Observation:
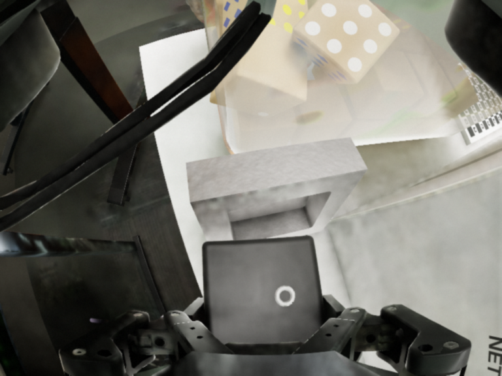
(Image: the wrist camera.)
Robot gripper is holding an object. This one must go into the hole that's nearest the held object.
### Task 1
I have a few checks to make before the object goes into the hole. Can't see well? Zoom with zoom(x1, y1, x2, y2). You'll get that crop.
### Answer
zoom(70, 106, 340, 376)
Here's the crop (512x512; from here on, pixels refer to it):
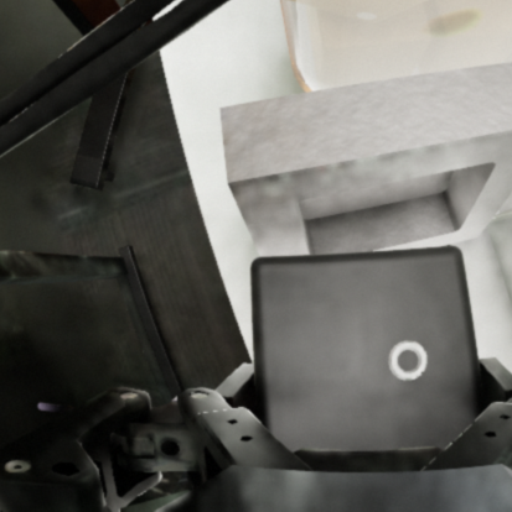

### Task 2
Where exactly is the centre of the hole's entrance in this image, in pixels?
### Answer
(393, 219)

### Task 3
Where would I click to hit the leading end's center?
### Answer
(349, 273)

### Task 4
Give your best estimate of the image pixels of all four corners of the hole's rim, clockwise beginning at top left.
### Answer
(295, 201), (504, 159), (458, 231), (306, 264)

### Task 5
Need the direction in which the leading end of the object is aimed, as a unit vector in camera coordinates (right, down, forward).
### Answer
[-0.10, -0.89, 0.45]

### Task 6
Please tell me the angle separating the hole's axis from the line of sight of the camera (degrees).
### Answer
70°

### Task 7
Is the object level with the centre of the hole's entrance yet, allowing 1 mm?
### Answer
no

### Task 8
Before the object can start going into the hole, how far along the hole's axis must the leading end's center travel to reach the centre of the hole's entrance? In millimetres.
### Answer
17.6 mm

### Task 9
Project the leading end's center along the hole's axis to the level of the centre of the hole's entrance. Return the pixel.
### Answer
(339, 233)

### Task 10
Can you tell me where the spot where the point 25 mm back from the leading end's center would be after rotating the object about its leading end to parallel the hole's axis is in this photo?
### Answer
(363, 332)

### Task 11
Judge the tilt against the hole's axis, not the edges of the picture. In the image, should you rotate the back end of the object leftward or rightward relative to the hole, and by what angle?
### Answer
Rightward, 8°

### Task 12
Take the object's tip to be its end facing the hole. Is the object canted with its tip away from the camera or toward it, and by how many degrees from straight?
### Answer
Tip toward the camera, 2°

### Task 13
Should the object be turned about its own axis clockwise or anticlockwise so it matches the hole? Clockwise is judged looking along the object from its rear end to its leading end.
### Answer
anticlockwise

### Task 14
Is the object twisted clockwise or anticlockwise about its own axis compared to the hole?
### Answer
clockwise

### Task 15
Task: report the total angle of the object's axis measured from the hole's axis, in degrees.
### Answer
8°
